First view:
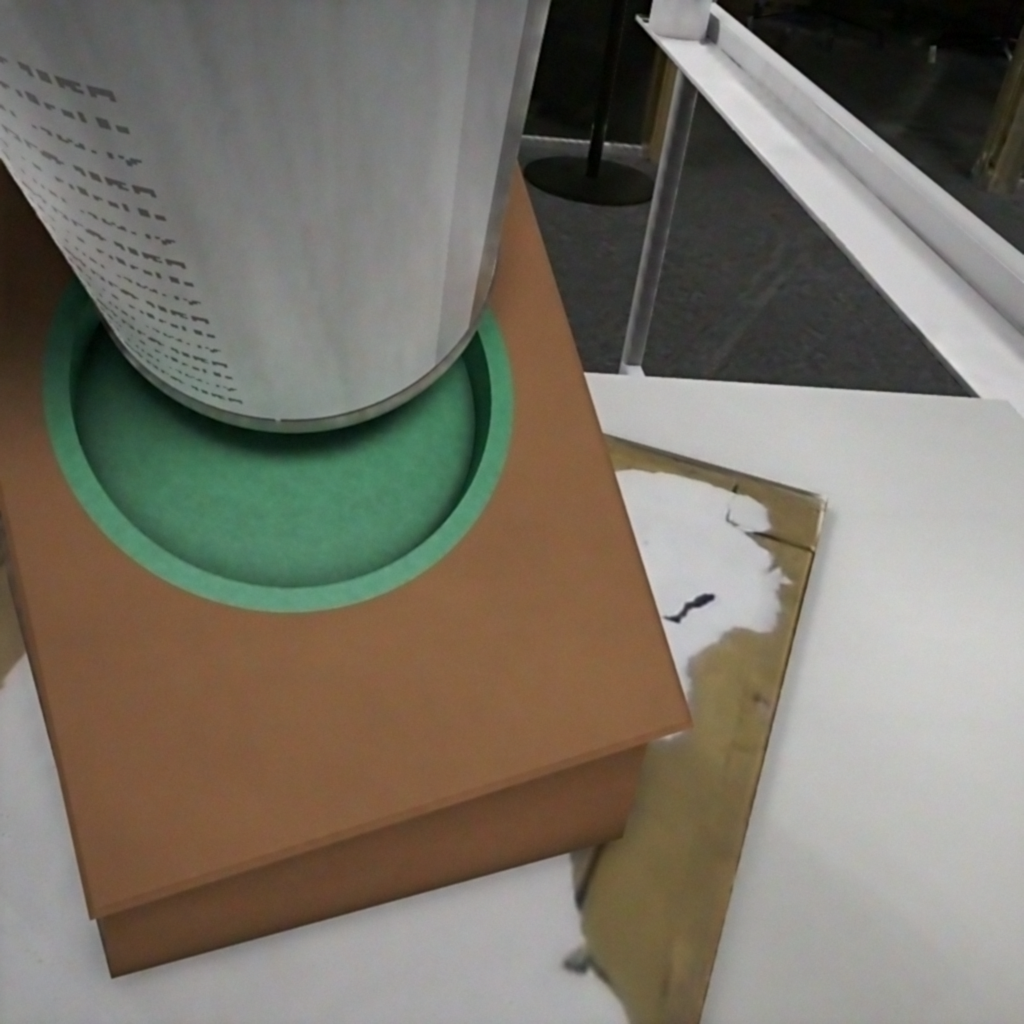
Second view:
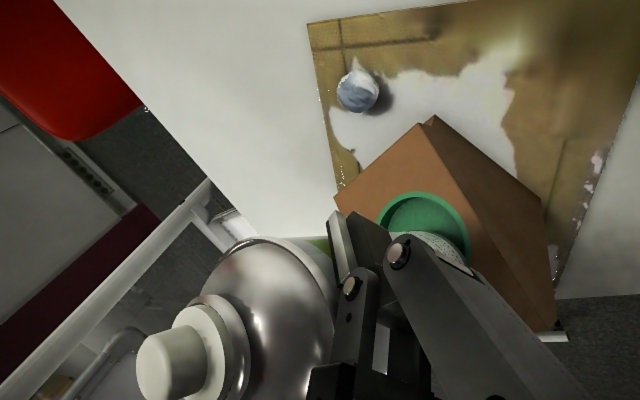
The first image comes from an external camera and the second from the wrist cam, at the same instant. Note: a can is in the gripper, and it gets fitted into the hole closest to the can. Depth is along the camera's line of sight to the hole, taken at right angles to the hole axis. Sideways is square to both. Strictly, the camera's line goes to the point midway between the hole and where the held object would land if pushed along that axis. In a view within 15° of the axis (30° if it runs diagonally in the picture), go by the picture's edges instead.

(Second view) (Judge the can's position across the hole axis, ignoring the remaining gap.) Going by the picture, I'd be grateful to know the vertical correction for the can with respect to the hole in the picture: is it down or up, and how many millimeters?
Up, 22.5 mm
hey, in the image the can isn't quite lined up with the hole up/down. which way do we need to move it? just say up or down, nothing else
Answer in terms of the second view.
up
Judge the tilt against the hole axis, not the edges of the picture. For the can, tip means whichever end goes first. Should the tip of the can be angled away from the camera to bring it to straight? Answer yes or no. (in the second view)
no
